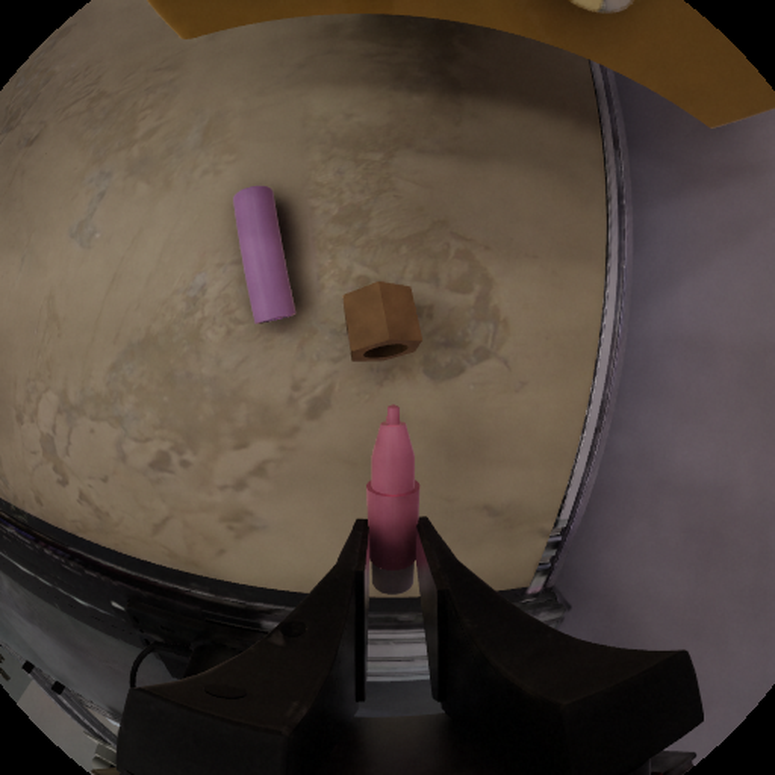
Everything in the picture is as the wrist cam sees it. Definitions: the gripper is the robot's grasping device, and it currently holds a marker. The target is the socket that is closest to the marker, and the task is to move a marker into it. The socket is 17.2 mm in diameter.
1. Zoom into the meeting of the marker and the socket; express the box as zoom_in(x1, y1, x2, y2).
zoom_in(230, 290, 520, 580)
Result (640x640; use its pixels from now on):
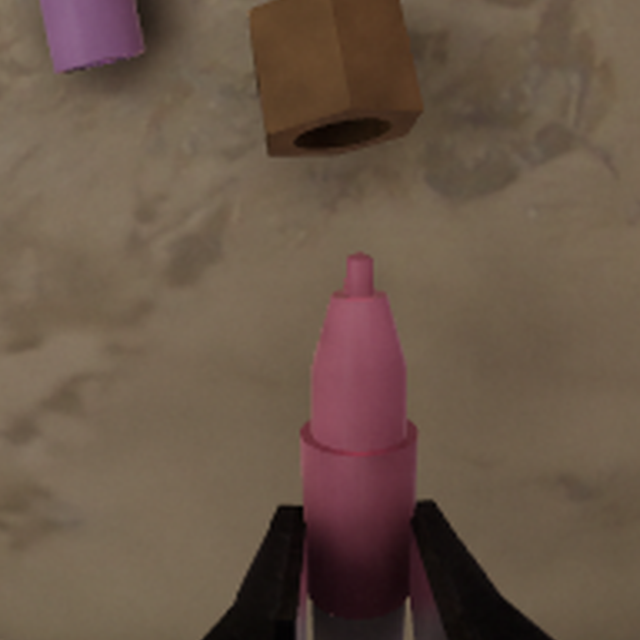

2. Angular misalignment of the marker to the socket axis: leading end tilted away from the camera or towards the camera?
towards

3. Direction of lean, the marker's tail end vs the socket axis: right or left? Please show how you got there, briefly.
Leading end at (359, 251)
50 mm back along its center line: (358, 527)
If it were straight, that would be at (414, 553)
The difference has a component of 52.3 px left
At about 5.87 px/mm, that's 52.3 / 5.87 = 8.9 mm
Its tail end leans asin(8.9 / 50) = 10° that way, so its leading end points right
So: left
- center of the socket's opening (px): (342, 134)
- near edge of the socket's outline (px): (340, 121)
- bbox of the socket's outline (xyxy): [293, 118, 392, 149]
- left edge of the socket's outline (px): (293, 144)
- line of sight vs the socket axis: 75 degrees
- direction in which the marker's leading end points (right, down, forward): [0.00, -0.99, -0.12]
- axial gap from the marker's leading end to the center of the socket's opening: 20.6 mm
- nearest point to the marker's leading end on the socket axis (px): (364, 253)
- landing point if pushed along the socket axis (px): (336, 128)
